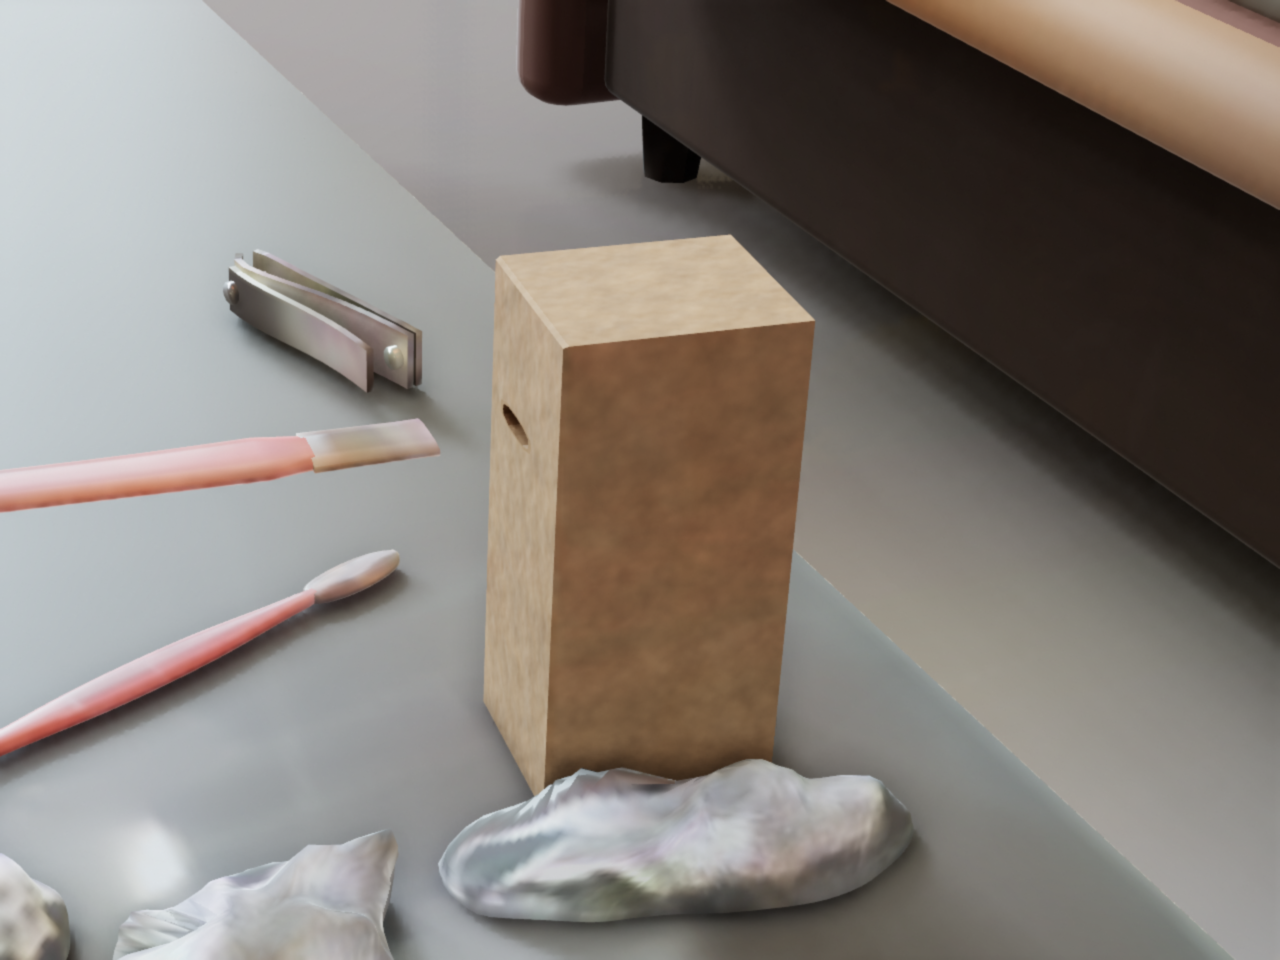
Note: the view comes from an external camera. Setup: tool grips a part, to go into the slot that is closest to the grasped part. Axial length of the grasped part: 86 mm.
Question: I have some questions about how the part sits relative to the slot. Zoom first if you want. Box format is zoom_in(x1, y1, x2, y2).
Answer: zoom_in(100, 140, 660, 700)
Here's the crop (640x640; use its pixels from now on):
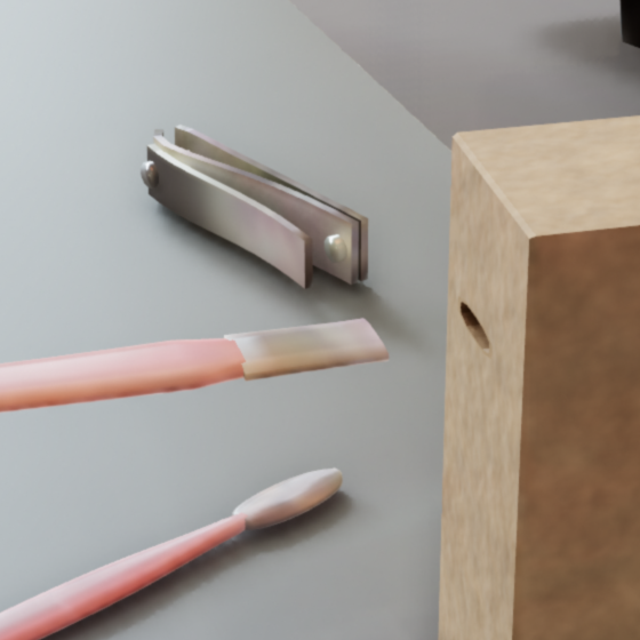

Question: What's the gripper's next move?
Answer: Move the part 4 mm away from the camera. Then push it straight in.
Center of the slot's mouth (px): (474, 327)
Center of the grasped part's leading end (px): (376, 339)
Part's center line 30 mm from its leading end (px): (77, 376)
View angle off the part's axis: 75°
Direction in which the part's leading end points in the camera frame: [0.93, -0.13, 0.34]
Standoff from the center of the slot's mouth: 11 mm
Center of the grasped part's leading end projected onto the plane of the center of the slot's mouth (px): (485, 326)
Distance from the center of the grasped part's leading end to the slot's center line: 4 mm
